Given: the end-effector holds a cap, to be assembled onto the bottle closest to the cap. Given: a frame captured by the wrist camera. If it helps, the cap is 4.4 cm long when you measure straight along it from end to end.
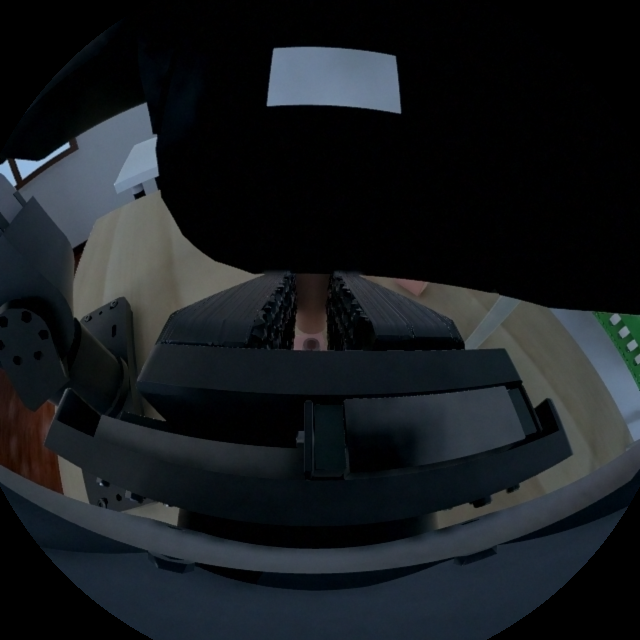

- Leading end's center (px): (311,320)
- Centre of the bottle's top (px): (311,344)
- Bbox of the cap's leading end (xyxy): [295, 308, 327, 334]
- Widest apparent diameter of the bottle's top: 17 px
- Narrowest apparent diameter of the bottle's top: 15 px
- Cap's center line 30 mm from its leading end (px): (312,280)
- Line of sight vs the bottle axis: 31.0 degrees
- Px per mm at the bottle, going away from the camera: 1.4
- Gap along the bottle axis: 21 mm
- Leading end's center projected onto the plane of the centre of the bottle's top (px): (310,341)
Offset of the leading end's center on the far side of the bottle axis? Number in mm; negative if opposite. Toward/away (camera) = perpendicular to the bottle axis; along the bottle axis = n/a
2
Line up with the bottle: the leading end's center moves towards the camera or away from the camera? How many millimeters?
Towards, 2 mm
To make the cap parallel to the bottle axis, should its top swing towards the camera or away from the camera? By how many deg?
Away, 1.0 degrees
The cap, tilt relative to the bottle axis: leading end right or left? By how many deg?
Right, 0.7 degrees
